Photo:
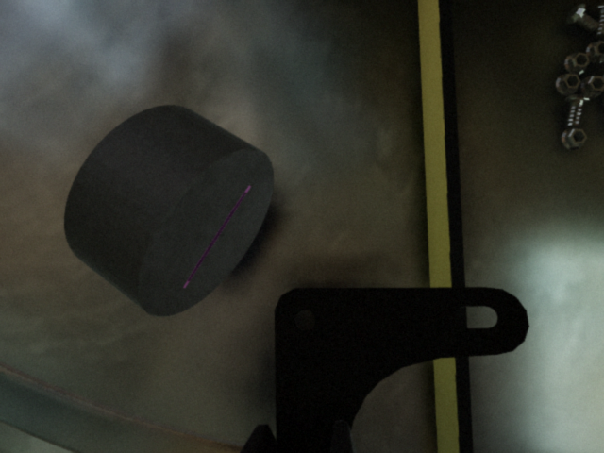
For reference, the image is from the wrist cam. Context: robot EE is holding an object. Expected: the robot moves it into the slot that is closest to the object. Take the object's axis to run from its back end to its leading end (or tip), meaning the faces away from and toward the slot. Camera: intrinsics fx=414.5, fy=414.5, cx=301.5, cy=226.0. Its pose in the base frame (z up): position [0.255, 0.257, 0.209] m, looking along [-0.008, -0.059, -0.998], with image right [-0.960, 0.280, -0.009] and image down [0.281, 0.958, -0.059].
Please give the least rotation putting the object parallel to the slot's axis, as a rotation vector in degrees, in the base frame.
[-2, -5, 10]
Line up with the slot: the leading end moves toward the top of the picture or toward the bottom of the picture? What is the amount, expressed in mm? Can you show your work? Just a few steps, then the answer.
Leading end at (281, 295), slot at (216, 236)
Gap along the axis ≈ 30.2 mm
Pushed straight in, it lands at (211, 247)
Its miss has a component of 12.2 px toward the bottom of the picture
Scale that way ≈ 2.93 px/mm
Offset = 12.2 / 2.93 = 4.2 mm
So: 4.2 mm up
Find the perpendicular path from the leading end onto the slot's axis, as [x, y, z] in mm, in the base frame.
[-3.1, -3.0, 1.0]
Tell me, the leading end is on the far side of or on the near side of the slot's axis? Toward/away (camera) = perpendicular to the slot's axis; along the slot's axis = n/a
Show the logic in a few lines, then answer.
Leading end at (281, 295), slot at (216, 236)
Gap along the axis ≈ 30.2 mm
Pushed straight in, it lands at (211, 247)
Its miss has a component of 1.9 px to the far side
Scale that way ≈ 1.23 px/mm
Offset = 1.9 / 1.23 = 1.5 mm
So: far side
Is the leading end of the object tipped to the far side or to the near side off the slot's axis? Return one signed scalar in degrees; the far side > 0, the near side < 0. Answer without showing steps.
4
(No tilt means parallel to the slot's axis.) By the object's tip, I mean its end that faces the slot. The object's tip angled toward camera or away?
away
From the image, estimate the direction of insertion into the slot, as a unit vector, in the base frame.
[0.64, -0.73, -0.24]
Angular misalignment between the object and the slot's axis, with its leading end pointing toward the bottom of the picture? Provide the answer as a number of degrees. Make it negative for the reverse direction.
-11
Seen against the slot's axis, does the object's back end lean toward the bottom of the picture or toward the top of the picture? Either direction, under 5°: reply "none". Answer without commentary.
down
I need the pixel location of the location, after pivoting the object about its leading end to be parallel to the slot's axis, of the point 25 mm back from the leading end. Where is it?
(346, 340)
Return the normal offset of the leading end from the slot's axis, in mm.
4.4
